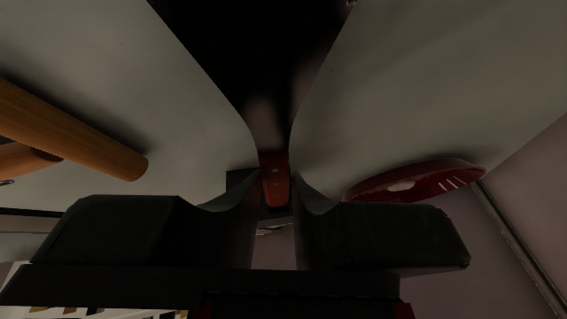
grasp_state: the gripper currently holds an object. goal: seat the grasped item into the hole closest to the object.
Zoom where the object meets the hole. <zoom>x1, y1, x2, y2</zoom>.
<zoom>240, 160, 340, 260</zoom>
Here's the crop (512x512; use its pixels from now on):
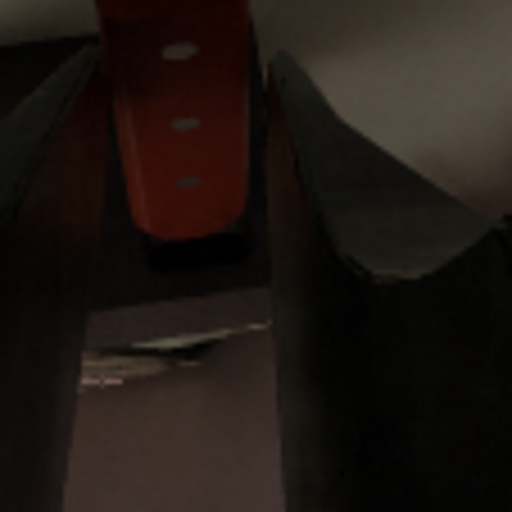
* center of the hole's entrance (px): (197, 233)
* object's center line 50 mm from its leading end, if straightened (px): (180, 135)
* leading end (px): (188, 207)
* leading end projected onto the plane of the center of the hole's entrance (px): (190, 222)
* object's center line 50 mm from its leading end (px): (183, 132)
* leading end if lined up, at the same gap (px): (196, 219)
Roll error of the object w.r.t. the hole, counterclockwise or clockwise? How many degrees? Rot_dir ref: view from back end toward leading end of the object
counterclockwise, 1.1°
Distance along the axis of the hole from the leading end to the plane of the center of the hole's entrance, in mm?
Hard to tell when looking along the axis: roughly 0 to 24 mm. A look from the side would help.
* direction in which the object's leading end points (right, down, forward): [-0.01, 0.49, 0.87]
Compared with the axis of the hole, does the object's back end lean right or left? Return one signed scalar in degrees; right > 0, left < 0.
+0.5
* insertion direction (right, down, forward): [0.00, 0.48, 0.88]
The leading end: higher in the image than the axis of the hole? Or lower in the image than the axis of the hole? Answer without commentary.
higher
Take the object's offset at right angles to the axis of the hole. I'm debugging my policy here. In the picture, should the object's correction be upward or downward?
Downward
